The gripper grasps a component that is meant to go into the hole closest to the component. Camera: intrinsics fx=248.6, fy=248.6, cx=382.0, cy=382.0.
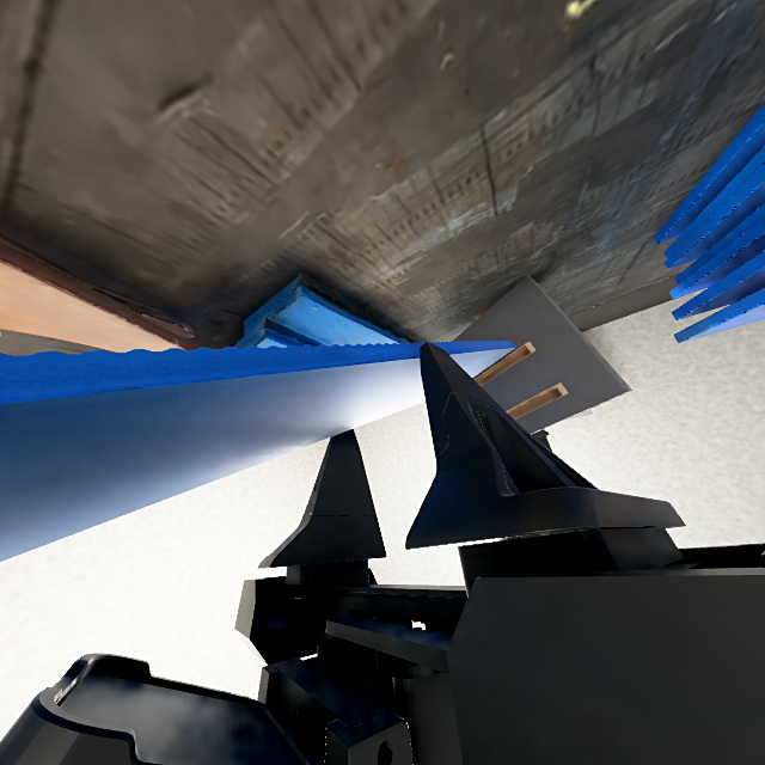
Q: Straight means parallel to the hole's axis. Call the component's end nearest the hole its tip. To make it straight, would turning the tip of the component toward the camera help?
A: Yes
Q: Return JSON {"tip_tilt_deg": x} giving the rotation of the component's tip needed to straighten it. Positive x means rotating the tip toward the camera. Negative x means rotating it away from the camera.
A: {"tip_tilt_deg": 7}
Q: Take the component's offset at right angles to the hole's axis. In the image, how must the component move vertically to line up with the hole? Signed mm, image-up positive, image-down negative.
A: -2.0 mm
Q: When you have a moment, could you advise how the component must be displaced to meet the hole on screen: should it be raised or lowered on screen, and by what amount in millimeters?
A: Lowered, 2.0 mm
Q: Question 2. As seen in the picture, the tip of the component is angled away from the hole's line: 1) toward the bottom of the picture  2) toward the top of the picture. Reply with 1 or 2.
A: 2
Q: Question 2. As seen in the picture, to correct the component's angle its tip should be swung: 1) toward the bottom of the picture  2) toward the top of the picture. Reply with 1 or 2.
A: 1
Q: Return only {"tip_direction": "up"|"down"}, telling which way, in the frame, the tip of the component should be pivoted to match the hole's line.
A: {"tip_direction": "down"}
